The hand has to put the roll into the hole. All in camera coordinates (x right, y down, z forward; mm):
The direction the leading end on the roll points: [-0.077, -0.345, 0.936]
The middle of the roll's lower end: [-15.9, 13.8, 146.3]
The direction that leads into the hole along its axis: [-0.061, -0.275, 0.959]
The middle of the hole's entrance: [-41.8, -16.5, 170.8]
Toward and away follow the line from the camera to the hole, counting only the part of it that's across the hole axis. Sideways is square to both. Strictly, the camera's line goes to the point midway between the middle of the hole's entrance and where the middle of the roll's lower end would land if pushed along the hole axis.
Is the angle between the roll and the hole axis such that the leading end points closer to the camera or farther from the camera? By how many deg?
Closer, 3 degrees
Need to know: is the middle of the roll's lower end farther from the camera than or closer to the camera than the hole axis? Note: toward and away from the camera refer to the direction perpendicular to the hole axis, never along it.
Farther
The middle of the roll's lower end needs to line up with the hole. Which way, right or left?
Left
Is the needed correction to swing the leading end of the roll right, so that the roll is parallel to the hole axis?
Yes
